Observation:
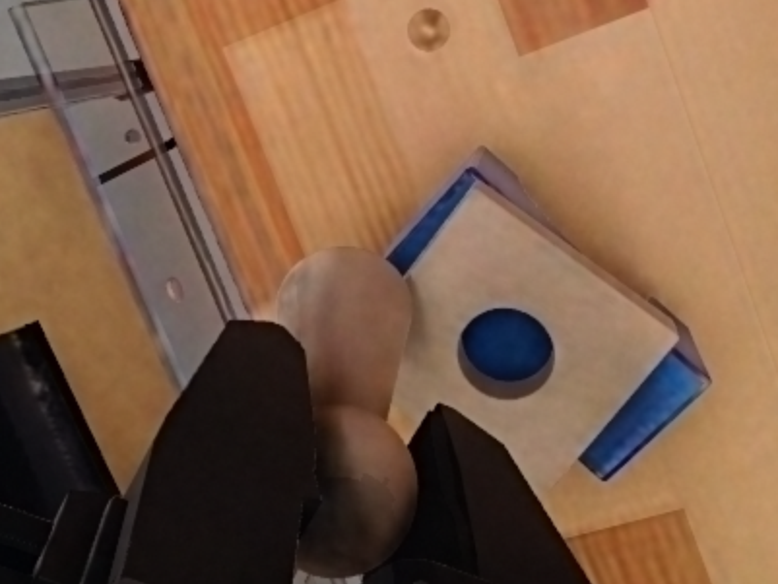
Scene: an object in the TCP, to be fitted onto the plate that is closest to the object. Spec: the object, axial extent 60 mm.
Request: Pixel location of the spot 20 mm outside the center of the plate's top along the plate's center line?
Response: (498, 399)
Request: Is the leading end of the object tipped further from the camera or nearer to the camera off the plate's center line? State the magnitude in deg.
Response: Nearer, 3 degrees
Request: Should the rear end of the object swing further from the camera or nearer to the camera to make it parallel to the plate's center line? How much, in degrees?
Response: Nearer, 3 degrees
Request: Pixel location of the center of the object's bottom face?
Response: (344, 307)
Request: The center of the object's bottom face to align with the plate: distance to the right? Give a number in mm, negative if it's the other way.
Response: 29.4
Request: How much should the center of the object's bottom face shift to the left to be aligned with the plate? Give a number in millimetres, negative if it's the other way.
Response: -29.4
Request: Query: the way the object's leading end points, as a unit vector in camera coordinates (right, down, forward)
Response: [-0.03, -0.30, 0.95]
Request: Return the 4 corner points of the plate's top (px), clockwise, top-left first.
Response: (473, 185), (683, 338), (533, 512), (337, 367)
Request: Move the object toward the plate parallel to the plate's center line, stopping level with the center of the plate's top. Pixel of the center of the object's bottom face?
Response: (353, 294)
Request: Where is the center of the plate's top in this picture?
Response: (504, 353)
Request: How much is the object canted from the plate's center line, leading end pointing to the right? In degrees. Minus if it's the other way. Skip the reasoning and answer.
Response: -13
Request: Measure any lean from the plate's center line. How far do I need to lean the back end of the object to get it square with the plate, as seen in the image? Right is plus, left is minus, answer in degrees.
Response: -13°
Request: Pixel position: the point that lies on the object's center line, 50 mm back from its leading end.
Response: (337, 488)
